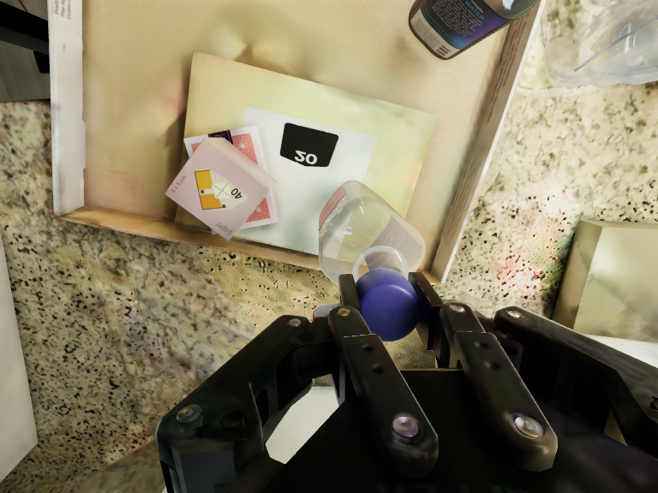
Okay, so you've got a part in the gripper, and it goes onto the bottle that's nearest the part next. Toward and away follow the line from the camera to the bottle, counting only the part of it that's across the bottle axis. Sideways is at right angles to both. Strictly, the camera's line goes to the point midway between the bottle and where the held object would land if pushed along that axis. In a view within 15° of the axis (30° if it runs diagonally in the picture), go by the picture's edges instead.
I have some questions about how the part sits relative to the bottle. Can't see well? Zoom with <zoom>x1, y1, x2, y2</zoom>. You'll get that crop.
<zoom>340, 240, 450, 350</zoom>
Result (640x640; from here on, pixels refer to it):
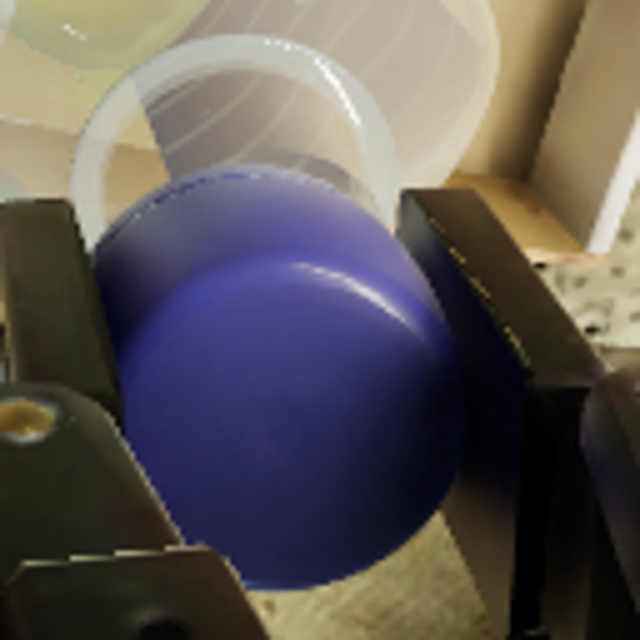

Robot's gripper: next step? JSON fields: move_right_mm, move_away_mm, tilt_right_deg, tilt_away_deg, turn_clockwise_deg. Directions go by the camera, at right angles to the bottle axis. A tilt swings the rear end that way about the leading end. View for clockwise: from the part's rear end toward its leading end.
{"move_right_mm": 4.3, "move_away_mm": 2.3, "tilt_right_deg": 0, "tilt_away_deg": 2, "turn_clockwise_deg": 0}
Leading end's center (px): (237, 318)
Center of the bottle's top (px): (268, 267)
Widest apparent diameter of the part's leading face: 341 px
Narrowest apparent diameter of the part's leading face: 307 px
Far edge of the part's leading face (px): (297, 458)
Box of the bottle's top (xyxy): [144, 152, 392, 377]
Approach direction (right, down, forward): [-0.03, -0.31, 0.95]
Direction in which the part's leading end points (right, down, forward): [-0.01, -0.27, 0.96]
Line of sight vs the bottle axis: 27°
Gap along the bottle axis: 11.2 mm
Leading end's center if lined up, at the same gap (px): (293, 321)
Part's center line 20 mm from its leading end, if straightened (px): (283, 434)
